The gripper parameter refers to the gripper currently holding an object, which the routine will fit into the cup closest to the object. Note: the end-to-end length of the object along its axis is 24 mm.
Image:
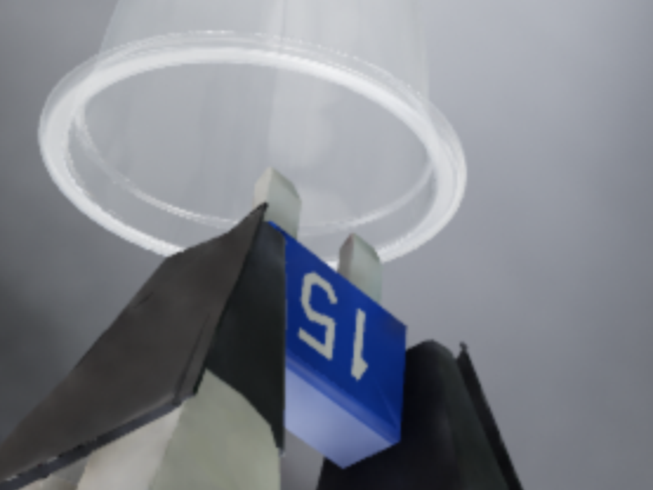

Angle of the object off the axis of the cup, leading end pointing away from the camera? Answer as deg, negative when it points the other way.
+12
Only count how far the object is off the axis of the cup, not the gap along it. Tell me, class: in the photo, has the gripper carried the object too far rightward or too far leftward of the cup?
It has carried it too far rightward.
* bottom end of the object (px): [322, 208]
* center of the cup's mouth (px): [250, 173]
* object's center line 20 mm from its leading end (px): [303, 372]
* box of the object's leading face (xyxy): [262, 160, 381, 254]
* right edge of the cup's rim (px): [433, 196]
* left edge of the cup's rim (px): [67, 150]
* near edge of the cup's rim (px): [260, 67]
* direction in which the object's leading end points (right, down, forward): [0.08, -0.62, 0.78]
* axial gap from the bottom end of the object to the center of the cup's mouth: 3.2 mm
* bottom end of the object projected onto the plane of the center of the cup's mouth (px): [325, 181]
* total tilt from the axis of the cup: 12°
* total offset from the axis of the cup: 7.7 mm
